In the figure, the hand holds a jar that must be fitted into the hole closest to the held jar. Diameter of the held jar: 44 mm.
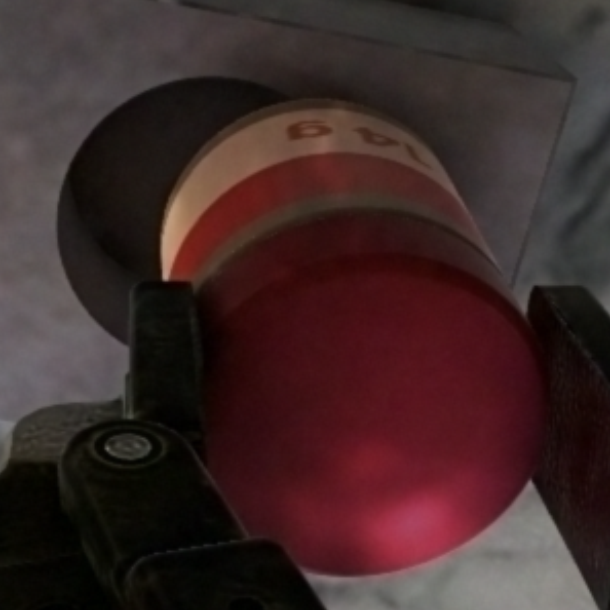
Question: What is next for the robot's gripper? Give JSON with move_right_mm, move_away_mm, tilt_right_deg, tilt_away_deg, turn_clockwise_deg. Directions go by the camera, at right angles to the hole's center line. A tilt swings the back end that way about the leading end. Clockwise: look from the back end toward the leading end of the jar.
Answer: {"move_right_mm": -14.0, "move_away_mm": -3.3, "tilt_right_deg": 0, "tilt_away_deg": -6, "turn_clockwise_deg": 0}
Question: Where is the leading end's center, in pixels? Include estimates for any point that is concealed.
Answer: (307, 234)
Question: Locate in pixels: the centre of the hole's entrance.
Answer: (209, 228)
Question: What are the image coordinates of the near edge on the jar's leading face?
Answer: (280, 99)
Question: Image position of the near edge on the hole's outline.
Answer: (175, 80)
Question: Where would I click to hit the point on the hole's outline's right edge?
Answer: (360, 194)
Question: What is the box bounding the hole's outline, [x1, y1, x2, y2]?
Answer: [57, 77, 361, 366]
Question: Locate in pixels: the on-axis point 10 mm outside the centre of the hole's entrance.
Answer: (212, 250)
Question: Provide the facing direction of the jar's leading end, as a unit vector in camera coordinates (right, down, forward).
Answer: [-0.04, -0.46, 0.89]
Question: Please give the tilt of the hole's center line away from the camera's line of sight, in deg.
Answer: 19.2°
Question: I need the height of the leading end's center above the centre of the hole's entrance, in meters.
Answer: 0.0029 m
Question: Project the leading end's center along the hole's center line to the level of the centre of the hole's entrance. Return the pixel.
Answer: (305, 227)
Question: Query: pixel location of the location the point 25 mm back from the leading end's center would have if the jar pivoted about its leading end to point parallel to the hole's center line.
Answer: (327, 297)
